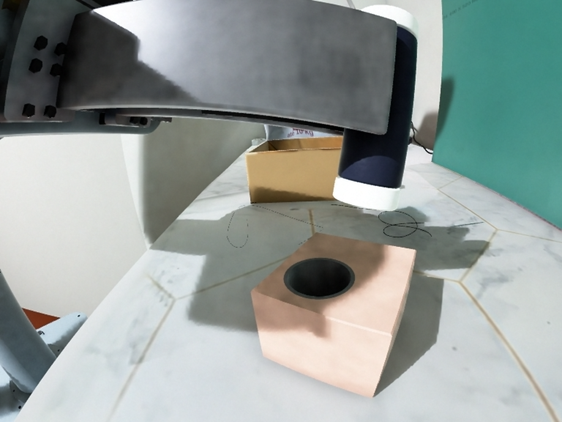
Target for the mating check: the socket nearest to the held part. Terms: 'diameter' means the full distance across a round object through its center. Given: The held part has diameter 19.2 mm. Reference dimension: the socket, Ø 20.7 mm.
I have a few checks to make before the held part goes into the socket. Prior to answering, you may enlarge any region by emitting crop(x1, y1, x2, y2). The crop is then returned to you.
crop(260, 140, 490, 370)
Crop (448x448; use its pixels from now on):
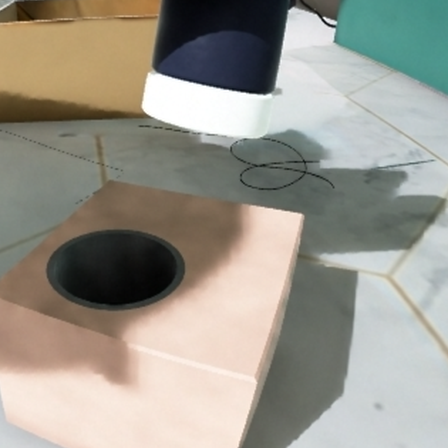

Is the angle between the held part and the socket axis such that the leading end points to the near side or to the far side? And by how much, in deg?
9° to the near side

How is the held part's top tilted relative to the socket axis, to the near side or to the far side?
Far side

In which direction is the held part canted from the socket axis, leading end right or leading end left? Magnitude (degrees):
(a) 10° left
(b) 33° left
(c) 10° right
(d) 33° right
a

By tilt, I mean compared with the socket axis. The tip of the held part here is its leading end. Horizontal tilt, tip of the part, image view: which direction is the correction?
Right
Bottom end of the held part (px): (204, 121)
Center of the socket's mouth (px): (115, 265)
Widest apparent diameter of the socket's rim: 123 px
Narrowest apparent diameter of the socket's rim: 71 px
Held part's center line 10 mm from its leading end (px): (216, 55)
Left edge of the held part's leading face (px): (141, 109)
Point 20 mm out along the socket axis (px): (113, 156)
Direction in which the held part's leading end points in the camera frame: [-0.14, 0.96, 0.24]
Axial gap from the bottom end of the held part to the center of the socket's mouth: 24.7 mm
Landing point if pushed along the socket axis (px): (196, 259)
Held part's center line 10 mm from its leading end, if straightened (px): (205, 55)
